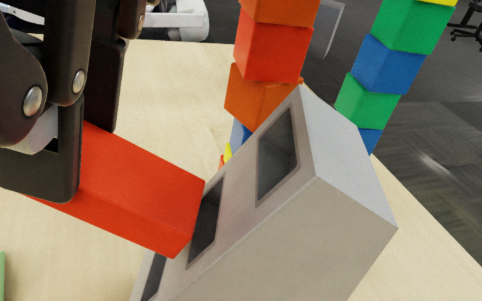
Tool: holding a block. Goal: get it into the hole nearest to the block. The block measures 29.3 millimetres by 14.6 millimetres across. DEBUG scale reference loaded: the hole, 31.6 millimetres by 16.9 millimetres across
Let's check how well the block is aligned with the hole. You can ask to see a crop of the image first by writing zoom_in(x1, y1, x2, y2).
zoom_in(30, 91, 240, 301)
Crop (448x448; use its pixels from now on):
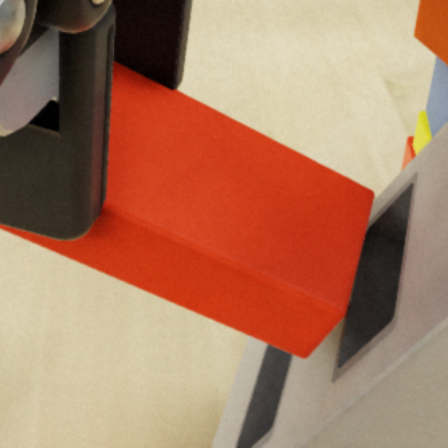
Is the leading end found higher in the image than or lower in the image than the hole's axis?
lower
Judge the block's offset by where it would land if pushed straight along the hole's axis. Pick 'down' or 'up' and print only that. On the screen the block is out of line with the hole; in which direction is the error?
down
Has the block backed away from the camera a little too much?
Yes
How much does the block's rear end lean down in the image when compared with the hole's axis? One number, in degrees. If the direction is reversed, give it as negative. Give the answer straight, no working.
2
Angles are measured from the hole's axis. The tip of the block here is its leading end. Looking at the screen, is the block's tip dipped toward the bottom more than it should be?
No
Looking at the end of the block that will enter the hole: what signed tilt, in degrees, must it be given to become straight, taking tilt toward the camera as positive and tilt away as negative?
-4°
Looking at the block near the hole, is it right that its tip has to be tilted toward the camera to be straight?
No
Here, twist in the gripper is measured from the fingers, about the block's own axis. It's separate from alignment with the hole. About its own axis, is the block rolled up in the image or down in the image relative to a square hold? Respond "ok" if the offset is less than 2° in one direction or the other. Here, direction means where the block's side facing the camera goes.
ok
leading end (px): (344, 271)
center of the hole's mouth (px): (377, 269)
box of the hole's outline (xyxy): [336, 180, 413, 371]
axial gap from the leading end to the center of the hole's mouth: 4.3 mm
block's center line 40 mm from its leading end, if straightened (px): (125, 160)
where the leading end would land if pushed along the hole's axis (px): (365, 281)
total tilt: 4°
